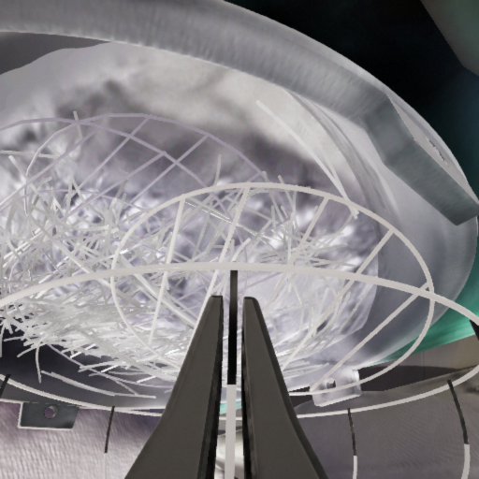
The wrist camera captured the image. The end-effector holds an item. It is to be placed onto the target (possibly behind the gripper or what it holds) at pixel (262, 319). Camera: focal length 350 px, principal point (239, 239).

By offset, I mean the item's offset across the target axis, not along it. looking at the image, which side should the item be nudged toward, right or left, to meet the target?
right

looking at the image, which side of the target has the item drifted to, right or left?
left

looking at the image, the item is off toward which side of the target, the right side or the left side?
the left side

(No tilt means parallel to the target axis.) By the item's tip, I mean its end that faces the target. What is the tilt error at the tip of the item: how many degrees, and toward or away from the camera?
14° toward the camera

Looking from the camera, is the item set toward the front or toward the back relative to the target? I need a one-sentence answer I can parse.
It is set toward the back.

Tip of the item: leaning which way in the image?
Left

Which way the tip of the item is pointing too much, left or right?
It points too much to the left.
